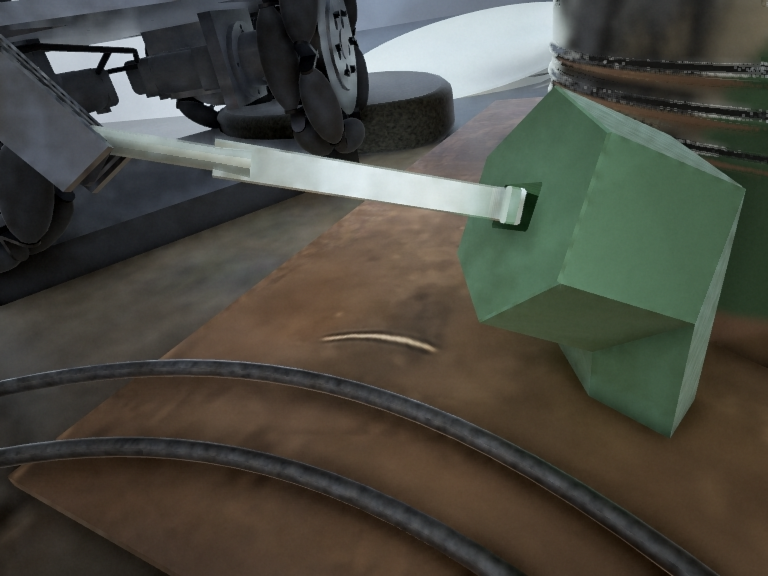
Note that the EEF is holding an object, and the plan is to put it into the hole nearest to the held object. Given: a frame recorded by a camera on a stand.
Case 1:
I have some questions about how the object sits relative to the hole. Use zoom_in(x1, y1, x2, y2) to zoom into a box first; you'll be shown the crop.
zoom_in(280, 30, 670, 420)
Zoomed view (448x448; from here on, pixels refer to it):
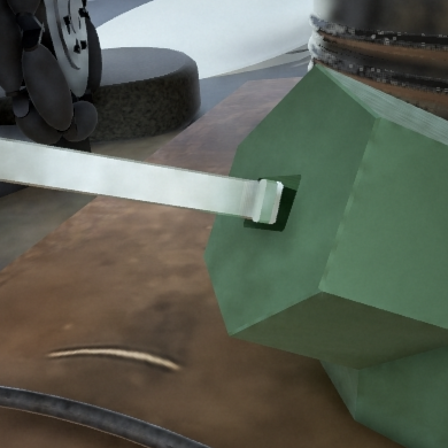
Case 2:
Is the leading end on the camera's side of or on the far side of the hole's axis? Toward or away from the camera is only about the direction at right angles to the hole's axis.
Camera's side
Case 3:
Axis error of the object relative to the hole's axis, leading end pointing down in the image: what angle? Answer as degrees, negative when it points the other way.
-9
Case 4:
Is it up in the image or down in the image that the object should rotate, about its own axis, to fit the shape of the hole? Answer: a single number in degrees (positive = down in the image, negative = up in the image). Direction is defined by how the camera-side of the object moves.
-3
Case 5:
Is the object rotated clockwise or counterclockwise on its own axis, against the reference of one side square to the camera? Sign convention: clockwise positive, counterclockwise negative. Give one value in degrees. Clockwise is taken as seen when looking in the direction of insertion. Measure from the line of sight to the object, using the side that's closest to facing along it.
-1
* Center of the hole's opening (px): [270, 202]
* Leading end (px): [271, 202]
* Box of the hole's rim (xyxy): [242, 174, 302, 231]
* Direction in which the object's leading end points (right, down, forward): [0.96, 0.10, 0.24]
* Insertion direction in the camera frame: [0.93, 0.25, 0.28]
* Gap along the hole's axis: 4.6 mm
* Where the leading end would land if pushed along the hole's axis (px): [289, 209]
